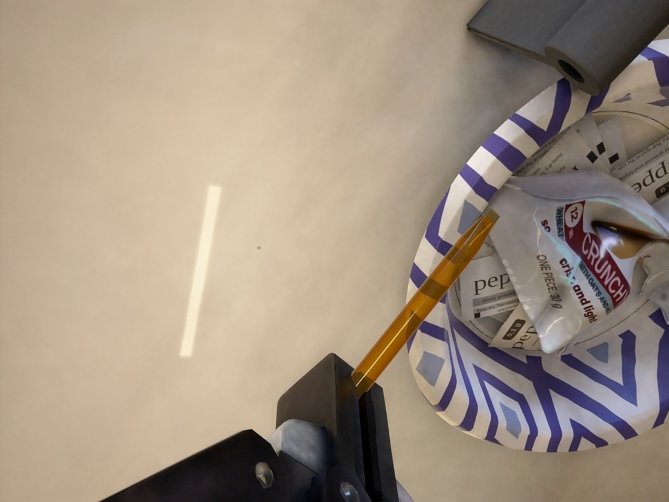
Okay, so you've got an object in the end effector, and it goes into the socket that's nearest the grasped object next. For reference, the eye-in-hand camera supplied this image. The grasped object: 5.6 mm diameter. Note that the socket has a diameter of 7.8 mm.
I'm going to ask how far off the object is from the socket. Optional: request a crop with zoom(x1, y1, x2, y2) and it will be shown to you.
zoom(319, 0, 669, 350)
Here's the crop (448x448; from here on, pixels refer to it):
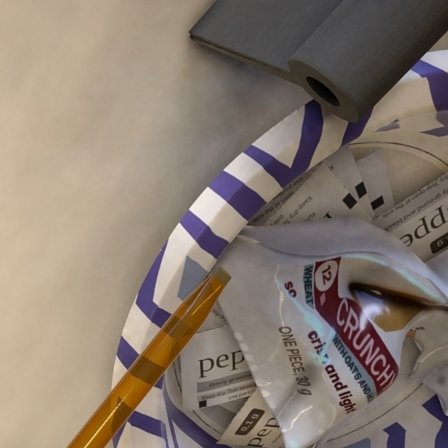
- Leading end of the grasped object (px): (225, 271)
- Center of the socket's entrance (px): (322, 91)
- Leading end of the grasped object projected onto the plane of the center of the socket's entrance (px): (365, 128)
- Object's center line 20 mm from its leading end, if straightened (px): (150, 348)

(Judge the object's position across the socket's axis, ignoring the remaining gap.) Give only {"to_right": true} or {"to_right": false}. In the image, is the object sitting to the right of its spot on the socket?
{"to_right": true}

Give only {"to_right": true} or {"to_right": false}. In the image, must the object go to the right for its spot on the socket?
{"to_right": false}

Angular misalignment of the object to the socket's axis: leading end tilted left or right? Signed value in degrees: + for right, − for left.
-5

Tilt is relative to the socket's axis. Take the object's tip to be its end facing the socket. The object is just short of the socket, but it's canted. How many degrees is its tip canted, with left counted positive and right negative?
+5°
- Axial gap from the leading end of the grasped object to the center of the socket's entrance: 34.6 mm
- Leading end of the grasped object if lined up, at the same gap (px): (185, 235)

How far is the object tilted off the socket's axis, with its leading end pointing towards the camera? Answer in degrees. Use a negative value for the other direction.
-12

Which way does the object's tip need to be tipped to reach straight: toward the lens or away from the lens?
Toward the lens, by 12°.
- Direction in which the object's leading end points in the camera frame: [0.62, -0.78, 0.00]
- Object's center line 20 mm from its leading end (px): (158, 355)
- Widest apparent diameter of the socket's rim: 44 px
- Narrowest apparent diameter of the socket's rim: 12 px
